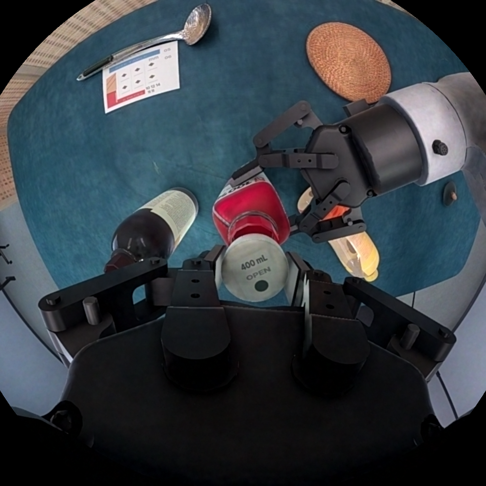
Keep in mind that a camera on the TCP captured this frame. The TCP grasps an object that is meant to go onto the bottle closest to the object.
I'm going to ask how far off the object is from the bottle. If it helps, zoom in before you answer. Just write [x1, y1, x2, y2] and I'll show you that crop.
[200, 190, 310, 300]
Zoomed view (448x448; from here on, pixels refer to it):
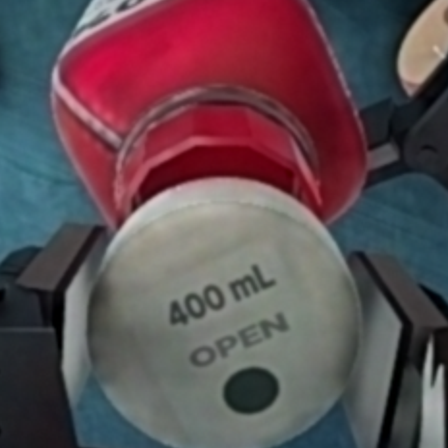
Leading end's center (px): (222, 298)
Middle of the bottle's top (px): (219, 232)
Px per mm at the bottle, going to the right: 6.0
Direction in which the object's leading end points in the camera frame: [0.05, -0.22, 0.97]
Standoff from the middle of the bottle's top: 7 mm
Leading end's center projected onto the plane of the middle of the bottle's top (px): (221, 275)
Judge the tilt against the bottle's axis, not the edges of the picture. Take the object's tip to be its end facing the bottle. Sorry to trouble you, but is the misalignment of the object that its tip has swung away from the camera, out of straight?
Yes
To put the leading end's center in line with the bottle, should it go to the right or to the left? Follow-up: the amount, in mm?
0 mm
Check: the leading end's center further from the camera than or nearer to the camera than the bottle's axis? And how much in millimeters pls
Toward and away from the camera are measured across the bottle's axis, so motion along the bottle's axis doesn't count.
8 mm further
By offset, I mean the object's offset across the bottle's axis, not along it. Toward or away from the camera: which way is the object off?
Away from the camera
